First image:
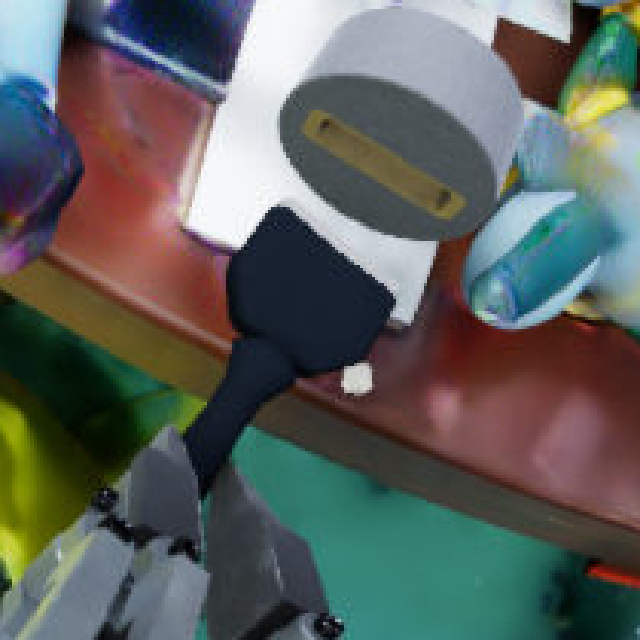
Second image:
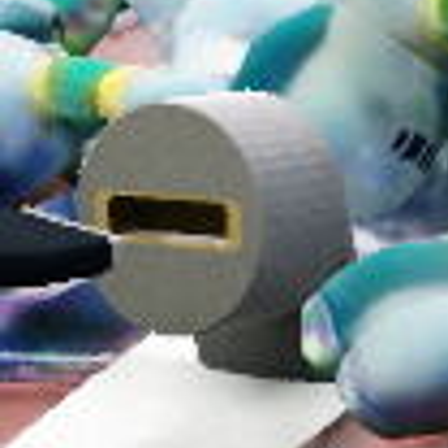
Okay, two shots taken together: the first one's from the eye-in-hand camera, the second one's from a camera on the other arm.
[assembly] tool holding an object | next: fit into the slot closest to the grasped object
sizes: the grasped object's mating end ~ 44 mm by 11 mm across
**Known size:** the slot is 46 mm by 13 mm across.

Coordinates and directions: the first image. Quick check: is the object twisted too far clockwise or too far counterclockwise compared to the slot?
clockwise

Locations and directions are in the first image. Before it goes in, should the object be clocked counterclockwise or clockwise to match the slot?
counterclockwise

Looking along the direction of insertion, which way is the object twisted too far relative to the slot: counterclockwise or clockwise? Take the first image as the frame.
clockwise

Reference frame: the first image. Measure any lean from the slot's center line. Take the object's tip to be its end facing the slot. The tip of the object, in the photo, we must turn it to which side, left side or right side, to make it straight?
left
